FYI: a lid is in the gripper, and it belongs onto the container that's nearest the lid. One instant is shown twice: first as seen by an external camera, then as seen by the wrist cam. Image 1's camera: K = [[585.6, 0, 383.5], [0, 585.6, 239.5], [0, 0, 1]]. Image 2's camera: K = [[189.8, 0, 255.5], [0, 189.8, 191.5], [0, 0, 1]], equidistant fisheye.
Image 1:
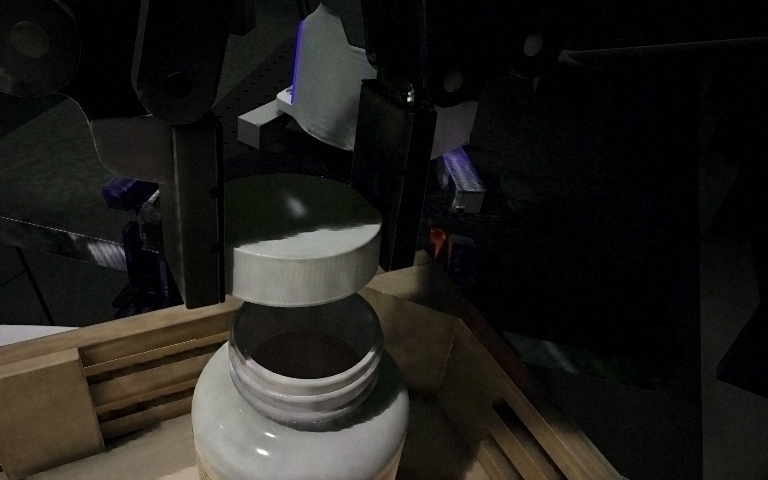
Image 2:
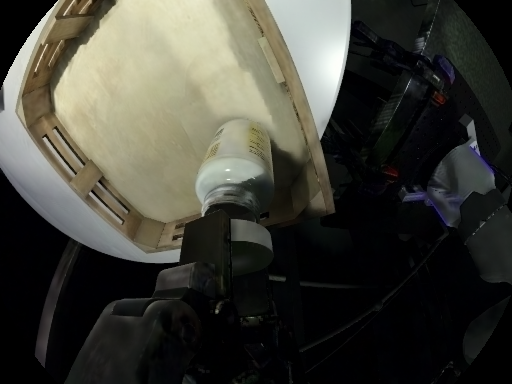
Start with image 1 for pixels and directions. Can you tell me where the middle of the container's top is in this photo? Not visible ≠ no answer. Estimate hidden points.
(307, 325)
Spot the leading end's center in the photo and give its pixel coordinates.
(289, 254)
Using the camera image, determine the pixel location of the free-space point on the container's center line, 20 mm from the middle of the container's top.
(311, 259)
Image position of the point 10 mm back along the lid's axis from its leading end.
(291, 214)
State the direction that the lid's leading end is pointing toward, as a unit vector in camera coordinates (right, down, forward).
[-0.11, 0.87, 0.49]
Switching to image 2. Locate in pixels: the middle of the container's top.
(229, 221)
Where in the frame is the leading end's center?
(233, 242)
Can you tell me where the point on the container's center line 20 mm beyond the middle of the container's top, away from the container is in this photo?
(225, 250)
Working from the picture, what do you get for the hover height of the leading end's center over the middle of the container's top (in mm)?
18 mm
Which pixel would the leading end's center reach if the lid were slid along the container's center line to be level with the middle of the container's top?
(236, 216)
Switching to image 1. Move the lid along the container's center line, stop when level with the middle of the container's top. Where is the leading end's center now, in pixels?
(287, 311)
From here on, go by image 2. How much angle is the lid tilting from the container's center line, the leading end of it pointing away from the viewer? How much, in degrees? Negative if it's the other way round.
1
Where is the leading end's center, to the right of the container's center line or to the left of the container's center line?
right
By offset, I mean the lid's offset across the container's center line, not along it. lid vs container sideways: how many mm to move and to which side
3 mm, left
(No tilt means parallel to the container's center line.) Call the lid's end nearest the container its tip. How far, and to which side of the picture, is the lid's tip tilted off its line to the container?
7° to the left
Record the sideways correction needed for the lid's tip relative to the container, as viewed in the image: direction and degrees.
Right, 7°
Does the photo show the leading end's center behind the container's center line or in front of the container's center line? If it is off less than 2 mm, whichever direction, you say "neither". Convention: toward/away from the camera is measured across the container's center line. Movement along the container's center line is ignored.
in front
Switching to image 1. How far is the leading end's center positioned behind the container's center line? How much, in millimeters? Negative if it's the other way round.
4
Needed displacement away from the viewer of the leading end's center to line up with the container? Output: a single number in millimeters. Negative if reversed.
-4
